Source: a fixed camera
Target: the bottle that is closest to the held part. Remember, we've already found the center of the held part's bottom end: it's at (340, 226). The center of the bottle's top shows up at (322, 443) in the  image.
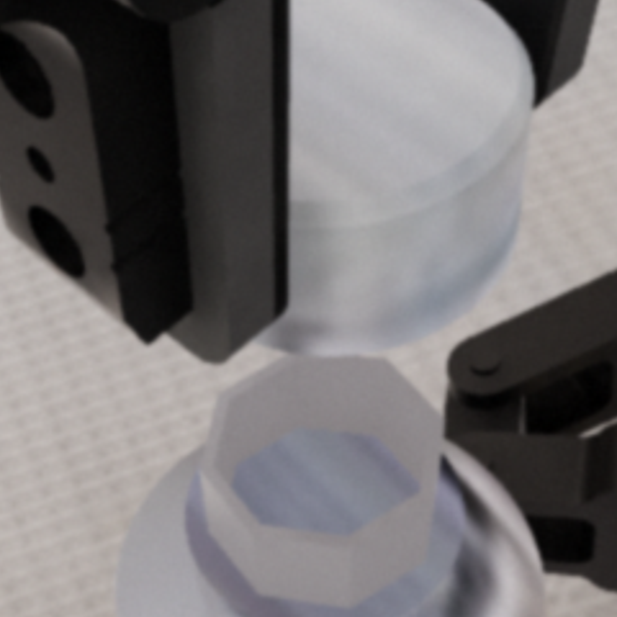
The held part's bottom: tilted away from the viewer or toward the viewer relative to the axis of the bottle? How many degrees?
3° toward

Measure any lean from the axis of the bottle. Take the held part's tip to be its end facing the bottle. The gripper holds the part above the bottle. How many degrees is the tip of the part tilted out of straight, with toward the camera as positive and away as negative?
+3°

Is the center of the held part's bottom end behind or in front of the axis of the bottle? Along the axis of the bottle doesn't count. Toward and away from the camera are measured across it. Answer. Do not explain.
behind

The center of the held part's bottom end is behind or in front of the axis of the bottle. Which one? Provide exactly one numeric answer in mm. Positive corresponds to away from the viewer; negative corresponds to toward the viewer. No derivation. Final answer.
6.6
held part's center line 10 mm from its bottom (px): (336, 140)
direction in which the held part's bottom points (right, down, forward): [0.19, 0.55, 0.81]
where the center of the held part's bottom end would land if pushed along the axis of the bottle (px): (337, 393)
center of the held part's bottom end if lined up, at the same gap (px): (322, 281)
